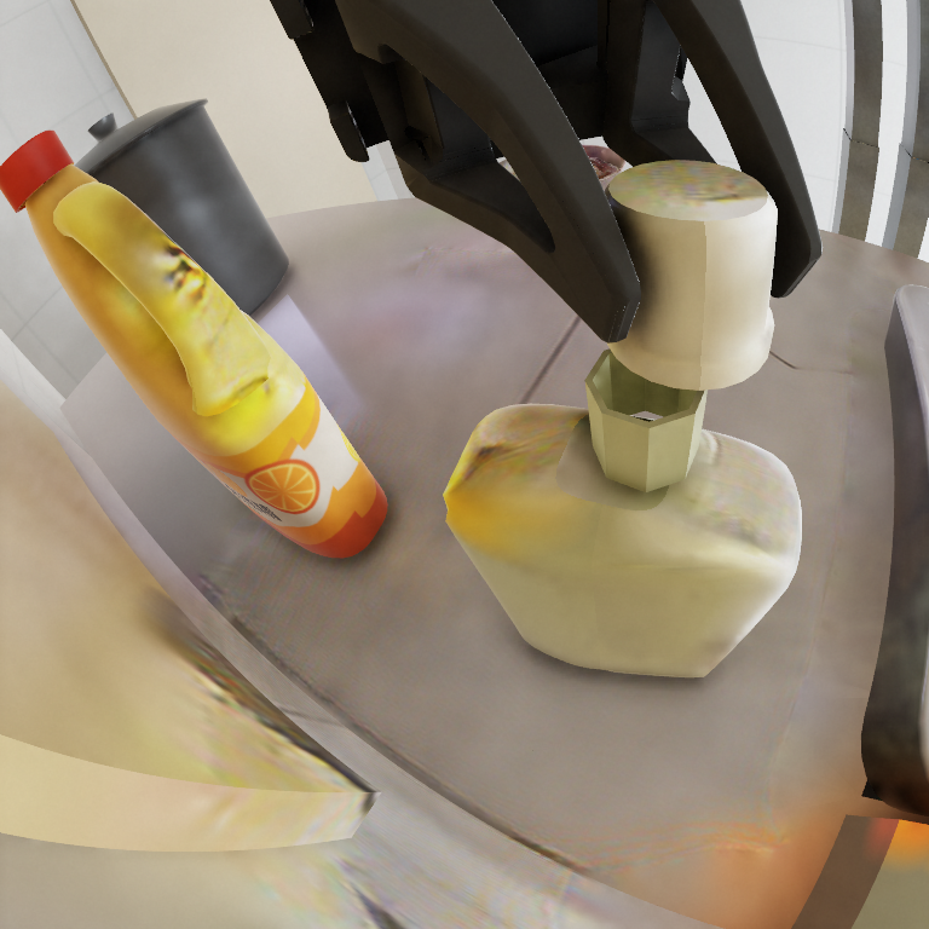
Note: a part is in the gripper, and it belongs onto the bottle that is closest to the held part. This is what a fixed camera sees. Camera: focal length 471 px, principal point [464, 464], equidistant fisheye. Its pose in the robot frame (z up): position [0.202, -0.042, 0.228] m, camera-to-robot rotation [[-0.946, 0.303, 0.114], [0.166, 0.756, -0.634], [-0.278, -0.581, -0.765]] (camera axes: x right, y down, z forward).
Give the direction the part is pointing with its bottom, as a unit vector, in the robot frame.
[-0.01, -0.01, -1.00]
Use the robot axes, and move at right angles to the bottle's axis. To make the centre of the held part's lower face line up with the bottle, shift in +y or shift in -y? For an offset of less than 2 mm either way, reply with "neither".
-y
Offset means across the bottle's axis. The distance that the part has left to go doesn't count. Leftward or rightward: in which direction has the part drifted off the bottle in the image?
Rightward
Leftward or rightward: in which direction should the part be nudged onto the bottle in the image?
Leftward
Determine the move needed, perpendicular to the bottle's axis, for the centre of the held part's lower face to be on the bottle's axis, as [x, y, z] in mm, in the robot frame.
[6.8, -3.0, 0.0]
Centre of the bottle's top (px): [646, 379]
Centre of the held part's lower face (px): [688, 328]
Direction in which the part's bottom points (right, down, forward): [0.29, 0.57, 0.77]
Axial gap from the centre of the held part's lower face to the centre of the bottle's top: 12.7 mm
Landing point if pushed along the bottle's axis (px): [684, 379]
